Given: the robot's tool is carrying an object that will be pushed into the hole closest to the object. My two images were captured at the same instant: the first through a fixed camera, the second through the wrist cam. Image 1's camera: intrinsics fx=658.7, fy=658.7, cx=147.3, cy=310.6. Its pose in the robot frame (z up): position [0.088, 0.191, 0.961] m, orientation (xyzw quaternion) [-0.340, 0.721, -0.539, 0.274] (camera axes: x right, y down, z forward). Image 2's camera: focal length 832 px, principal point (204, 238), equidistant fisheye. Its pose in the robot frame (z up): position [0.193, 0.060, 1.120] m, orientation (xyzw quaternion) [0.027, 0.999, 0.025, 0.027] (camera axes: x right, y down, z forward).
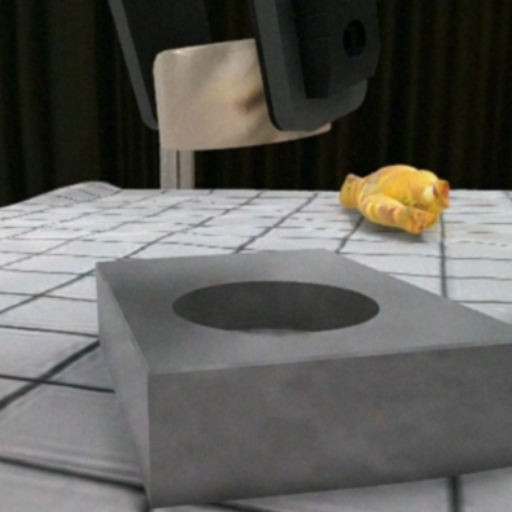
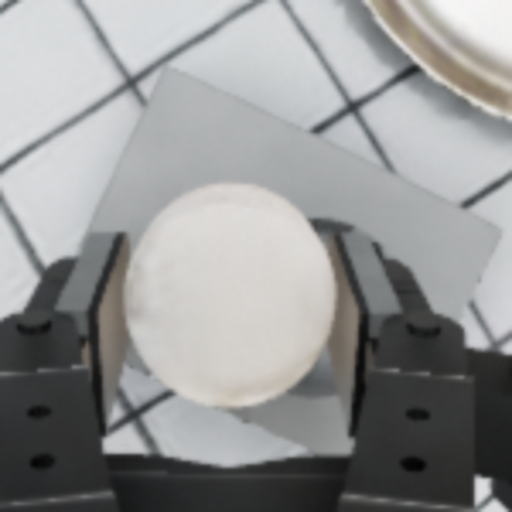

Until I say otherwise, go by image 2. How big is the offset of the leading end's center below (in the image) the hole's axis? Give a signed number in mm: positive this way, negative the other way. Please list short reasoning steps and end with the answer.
Leading end at (229, 282), hole at (317, 309)
Gap along the axis ≈ 34.2 mm
Pushed straight in, it lands at (233, 267)
Its miss has a component of 42.1 px up in the image
Scale that way ≈ 4.19 px/mm
Offset = 42.1 / 4.19 = 10.0 mm
So: -10.0

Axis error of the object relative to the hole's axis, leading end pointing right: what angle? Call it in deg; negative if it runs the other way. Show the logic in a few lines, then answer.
Leading end at (229, 282)
20 mm back along its center line: (229, 308)
If it were straight, that would be at (227, 294)
The difference has a component of 2.1 px right
At about 5.81 px/mm, that's 2.1 / 5.81 = 0.4 mm
Its rear end leans asin(0.4 / 20) = 1° that way, so its leading end points left
So: -1

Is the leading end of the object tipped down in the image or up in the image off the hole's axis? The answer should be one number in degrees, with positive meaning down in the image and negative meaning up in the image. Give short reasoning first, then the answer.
Leading end at (229, 282)
20 mm back along its center line: (229, 308)
If it were straight, that would be at (227, 294)
The difference has a component of 14.0 px down in the image
At about 5.76 px/mm, that's 14.0 / 5.76 = 2.4 mm
Its rear end leans asin(2.4 / 20) = 7° that way, so its leading end points up in the image
So: -7
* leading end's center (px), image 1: (244, 135)
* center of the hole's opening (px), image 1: (273, 303)
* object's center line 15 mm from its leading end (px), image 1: (239, 66)
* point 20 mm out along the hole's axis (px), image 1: (275, 208)
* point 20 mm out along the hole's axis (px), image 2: (325, 322)
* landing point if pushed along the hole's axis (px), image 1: (242, 280)
